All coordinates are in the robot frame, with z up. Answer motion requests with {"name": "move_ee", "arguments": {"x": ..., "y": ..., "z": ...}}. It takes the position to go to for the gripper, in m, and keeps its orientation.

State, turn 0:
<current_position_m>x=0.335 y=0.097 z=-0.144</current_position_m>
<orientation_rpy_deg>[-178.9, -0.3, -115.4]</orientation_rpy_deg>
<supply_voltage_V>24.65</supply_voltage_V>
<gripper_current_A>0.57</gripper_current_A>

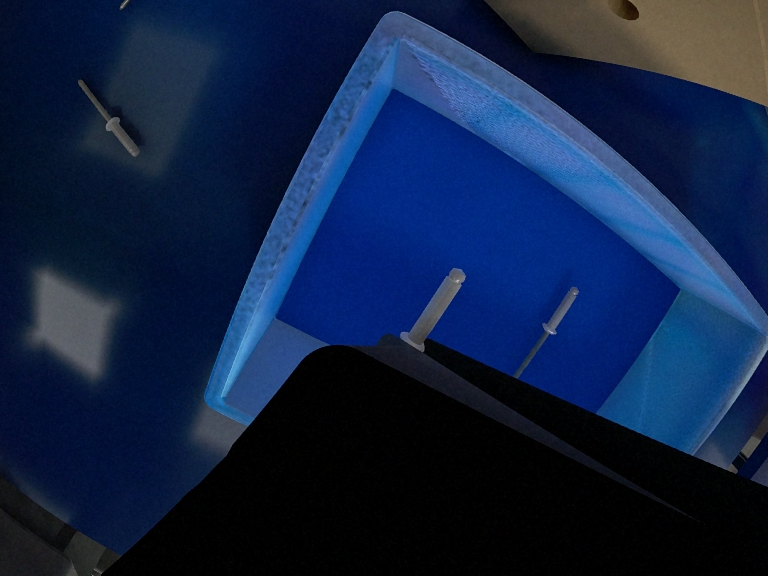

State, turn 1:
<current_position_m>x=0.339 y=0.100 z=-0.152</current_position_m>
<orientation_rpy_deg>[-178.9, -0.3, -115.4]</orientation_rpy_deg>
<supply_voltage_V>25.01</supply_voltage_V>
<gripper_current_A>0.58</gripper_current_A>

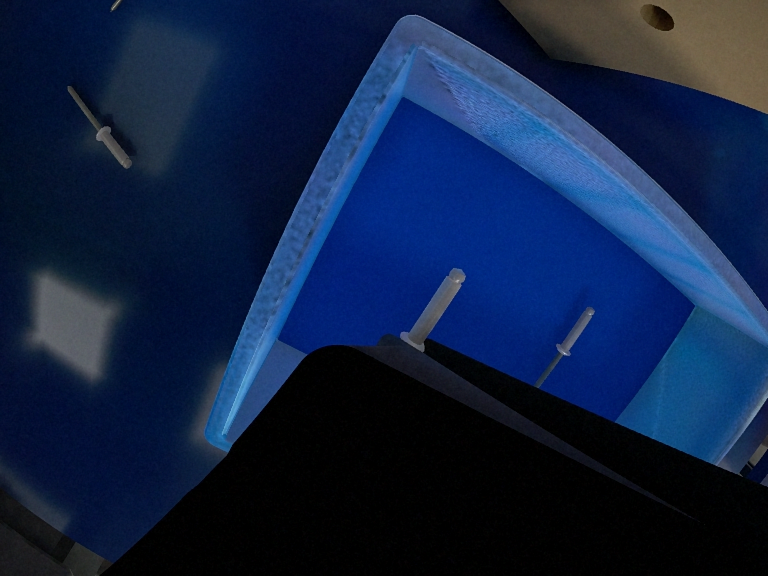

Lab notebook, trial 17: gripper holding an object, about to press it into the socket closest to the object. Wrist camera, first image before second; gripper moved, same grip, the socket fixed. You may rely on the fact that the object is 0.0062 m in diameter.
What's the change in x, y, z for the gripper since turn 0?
x=0.004 y=0.003 z=-0.008
